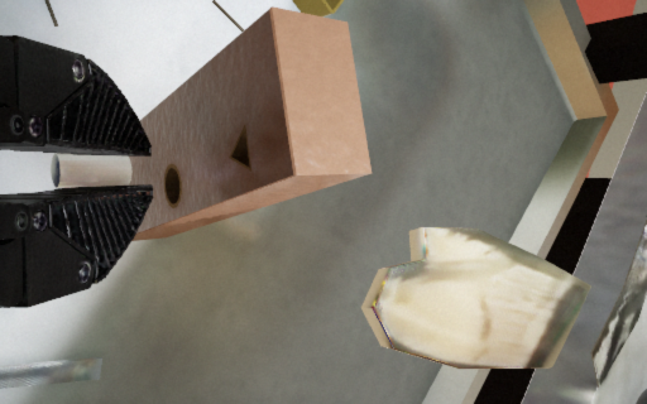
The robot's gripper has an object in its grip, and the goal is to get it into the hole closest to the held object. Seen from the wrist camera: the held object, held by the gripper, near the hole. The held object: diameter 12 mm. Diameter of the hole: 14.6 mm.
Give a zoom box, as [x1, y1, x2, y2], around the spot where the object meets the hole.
[0, 80, 200, 280]
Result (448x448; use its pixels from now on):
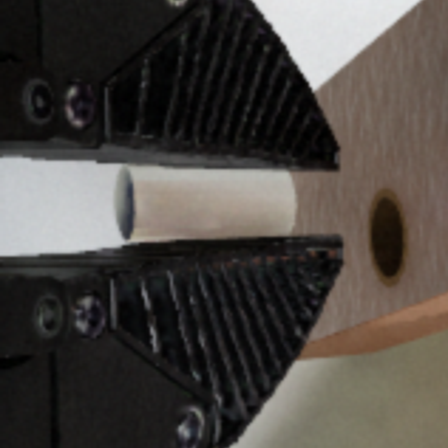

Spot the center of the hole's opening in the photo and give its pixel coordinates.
(387, 237)

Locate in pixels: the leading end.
(285, 202)

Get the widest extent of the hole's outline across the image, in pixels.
81

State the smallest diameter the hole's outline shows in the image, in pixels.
32

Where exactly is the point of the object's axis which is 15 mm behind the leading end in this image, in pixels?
(191, 203)

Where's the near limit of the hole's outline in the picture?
(403, 237)

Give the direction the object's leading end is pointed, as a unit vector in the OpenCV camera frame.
[0.77, -0.04, 0.64]

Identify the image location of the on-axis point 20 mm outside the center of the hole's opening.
(273, 241)

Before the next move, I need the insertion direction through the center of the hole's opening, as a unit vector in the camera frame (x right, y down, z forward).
[0.78, -0.06, 0.62]

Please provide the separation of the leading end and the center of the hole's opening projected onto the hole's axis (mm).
18.3

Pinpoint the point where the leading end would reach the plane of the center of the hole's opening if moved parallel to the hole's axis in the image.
(390, 201)

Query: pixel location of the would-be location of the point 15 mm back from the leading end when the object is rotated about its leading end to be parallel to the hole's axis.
(190, 204)
